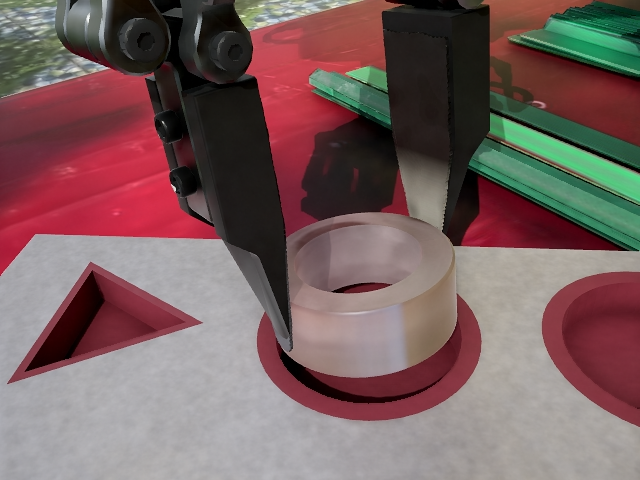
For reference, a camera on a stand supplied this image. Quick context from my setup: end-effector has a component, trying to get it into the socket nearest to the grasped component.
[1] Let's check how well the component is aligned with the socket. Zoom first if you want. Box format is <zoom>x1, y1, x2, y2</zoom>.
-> <zoom>240, 130, 590, 480</zoom>
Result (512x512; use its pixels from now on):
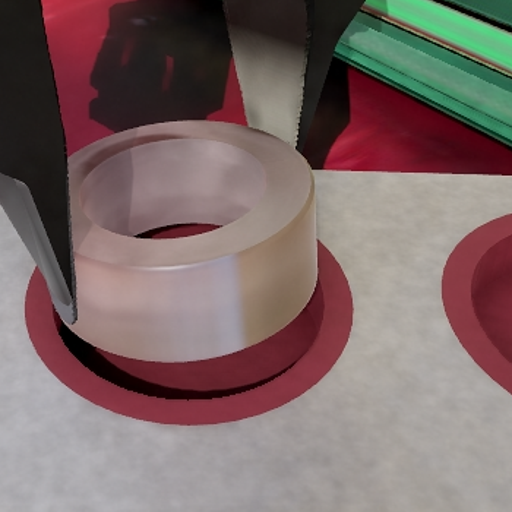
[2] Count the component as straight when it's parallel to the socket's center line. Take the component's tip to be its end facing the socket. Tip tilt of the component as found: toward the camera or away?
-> As found, the tip is tilted 5.4° toward the camera.
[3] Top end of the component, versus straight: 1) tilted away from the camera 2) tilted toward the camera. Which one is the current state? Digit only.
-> 1
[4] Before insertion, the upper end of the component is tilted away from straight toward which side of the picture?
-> Left
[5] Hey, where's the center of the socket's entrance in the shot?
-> [186, 293]
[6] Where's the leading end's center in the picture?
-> [182, 273]
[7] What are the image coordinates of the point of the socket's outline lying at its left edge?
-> [52, 293]
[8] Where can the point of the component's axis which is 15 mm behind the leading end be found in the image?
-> [173, 193]
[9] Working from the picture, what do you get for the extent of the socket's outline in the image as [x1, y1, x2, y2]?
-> [52, 209, 323, 400]
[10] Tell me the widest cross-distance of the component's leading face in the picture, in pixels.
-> 266 px
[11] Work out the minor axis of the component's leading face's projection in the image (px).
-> 161 px
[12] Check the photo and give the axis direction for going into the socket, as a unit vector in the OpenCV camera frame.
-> [0.05, 0.81, 0.58]
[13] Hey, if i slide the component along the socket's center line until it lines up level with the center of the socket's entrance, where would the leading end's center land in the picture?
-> [183, 292]
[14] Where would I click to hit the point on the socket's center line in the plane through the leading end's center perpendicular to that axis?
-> [186, 273]
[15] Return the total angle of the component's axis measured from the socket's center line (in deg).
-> 7.4°
